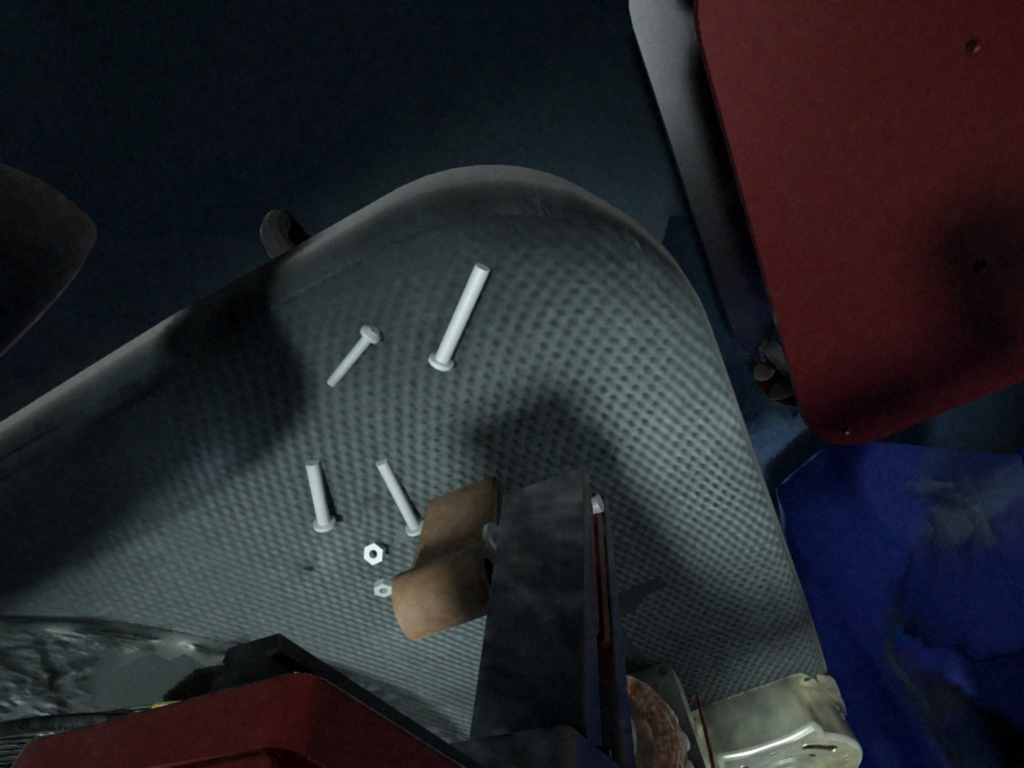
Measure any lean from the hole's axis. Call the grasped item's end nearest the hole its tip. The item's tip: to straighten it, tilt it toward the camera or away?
Toward, by 12.7°.
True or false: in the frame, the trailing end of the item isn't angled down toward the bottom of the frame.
False
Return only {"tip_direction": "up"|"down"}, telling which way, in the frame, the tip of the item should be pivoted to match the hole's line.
{"tip_direction": "down"}
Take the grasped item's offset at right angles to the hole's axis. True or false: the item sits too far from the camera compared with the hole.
False
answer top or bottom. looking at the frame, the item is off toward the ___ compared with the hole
top
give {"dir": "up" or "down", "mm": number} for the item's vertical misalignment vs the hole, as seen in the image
{"dir": "up", "mm": 9.8}
